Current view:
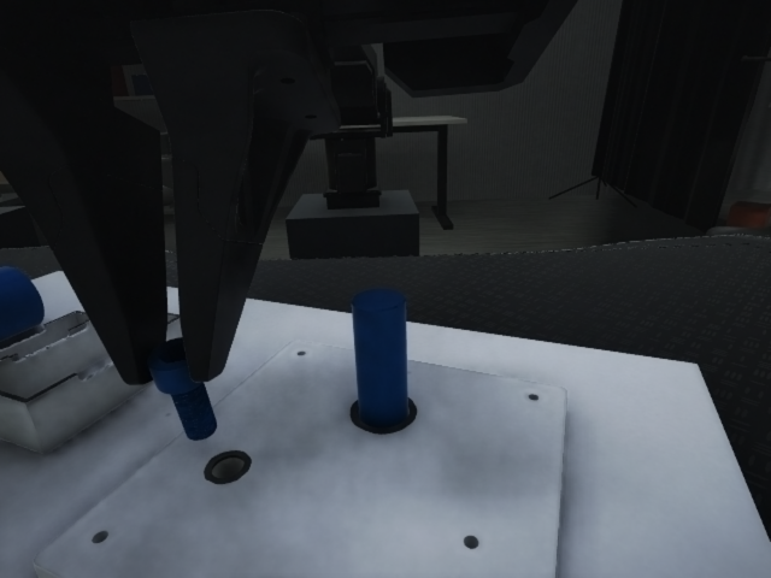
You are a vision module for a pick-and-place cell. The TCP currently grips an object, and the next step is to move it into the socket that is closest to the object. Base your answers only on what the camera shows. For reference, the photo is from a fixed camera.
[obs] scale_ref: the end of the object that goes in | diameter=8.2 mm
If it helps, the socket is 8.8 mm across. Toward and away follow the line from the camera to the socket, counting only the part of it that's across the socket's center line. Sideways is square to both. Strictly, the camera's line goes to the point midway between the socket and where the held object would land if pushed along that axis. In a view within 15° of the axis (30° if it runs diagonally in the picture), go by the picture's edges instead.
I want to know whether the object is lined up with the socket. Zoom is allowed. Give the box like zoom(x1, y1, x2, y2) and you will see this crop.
zoom(90, 330, 300, 540)
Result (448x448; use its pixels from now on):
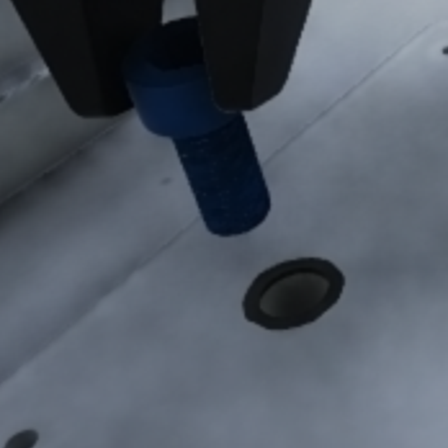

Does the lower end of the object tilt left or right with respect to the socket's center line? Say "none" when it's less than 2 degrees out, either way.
right

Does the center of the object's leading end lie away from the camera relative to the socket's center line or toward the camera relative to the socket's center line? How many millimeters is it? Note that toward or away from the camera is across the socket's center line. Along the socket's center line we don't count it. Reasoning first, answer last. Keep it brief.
Lower end at [239, 213], socket at [293, 291]
Gap along the axis ≈ 10.6 mm
Pushed straight in, it lands at [253, 276]
Its miss has a component of 27.2 px away from the camera
Scale that way ≈ 4.94 px/mm
Offset = 27.2 / 4.94 = 5.5 mm
So: away, 5.5 mm

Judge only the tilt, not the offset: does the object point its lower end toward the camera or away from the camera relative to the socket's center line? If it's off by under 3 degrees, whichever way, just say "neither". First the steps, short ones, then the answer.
Lower end at [239, 213]
20 mm back along its center line: [198, 100]
If it were straight, that would be at [208, 81]
The difference has a component of 13.7 px toward the camera
At about 4.01 px/mm, that's 13.7 / 4.01 = 3.4 mm
Its rear end leans asin(3.4 / 20) = 10° that way, so its lower end points away from the camera
So: away

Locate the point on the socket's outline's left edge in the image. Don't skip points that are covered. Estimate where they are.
[258, 303]

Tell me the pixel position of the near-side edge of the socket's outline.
[299, 314]

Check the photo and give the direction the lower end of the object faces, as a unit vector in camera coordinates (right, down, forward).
[0.02, 0.84, 0.54]
